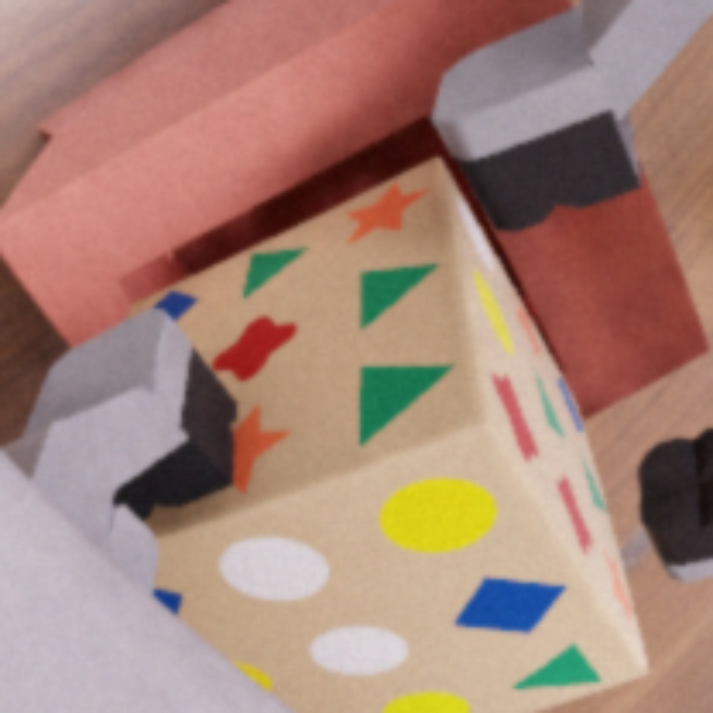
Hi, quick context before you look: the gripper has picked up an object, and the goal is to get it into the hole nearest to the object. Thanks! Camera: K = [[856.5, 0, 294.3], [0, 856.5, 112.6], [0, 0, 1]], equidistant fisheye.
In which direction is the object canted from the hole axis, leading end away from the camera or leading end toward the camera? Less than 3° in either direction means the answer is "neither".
toward
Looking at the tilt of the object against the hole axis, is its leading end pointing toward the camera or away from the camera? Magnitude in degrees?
4° toward
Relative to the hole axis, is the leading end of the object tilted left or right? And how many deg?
6° right
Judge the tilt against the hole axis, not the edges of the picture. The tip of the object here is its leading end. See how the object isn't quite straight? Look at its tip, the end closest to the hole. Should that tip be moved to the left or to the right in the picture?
Left
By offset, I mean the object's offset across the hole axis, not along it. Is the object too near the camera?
No
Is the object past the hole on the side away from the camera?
Yes
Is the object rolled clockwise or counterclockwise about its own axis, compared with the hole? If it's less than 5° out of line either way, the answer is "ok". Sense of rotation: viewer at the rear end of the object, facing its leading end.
ok
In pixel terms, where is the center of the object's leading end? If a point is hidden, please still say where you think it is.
(362, 360)
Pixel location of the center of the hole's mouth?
(354, 335)
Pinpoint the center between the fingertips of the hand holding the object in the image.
(298, 535)
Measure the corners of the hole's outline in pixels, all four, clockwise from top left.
(115, 279), (432, 111), (567, 375), (290, 504)
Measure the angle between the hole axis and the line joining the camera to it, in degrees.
33
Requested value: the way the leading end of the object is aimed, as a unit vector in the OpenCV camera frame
[0.07, -0.38, 0.92]
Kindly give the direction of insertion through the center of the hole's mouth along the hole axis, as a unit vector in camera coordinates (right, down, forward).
[-0.02, -0.30, 0.95]
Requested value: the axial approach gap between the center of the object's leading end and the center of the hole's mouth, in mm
4
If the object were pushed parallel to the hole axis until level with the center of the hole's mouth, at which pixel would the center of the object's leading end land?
(360, 346)
